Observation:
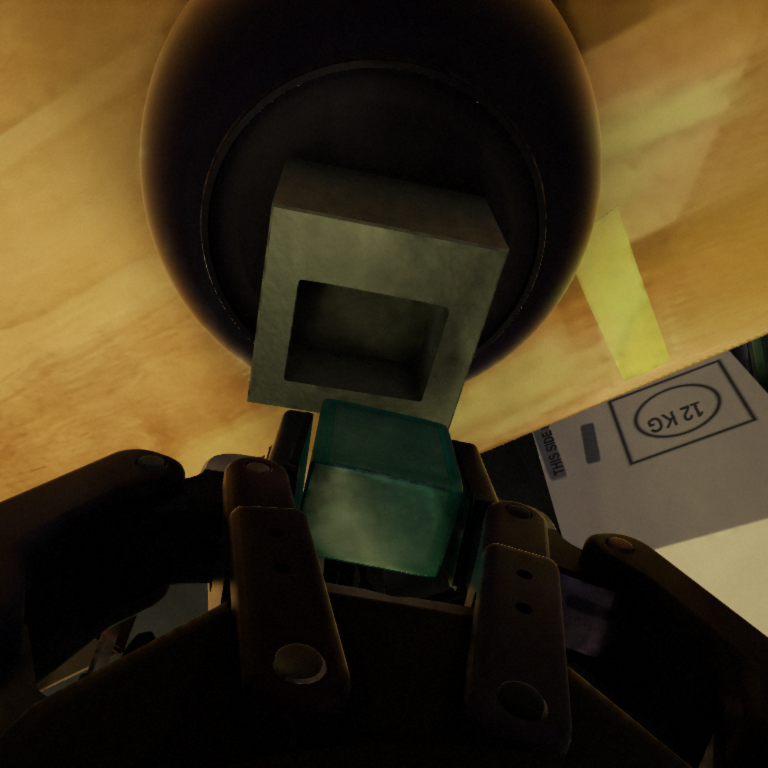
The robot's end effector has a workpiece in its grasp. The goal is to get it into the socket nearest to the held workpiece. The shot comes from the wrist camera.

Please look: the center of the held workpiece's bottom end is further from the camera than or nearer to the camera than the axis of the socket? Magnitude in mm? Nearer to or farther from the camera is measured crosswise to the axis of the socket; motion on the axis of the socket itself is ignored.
Further, 23.3 mm
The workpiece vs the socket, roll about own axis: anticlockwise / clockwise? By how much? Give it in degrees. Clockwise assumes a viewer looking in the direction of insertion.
Clockwise, 2°
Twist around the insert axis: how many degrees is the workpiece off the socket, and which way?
2°, clockwise
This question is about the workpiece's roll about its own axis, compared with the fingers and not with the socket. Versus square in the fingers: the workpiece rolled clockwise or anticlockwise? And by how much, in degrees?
Clockwise, 2°
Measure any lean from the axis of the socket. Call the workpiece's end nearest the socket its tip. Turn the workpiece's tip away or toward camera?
toward
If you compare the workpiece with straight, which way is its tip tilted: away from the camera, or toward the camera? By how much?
Away from the camera, 14 degrees
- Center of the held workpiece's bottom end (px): (375, 451)
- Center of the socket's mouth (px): (364, 344)
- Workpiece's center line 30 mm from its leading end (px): (377, 510)
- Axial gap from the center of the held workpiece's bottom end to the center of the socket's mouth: 16.4 mm
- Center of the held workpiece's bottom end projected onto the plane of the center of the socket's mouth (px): (374, 415)
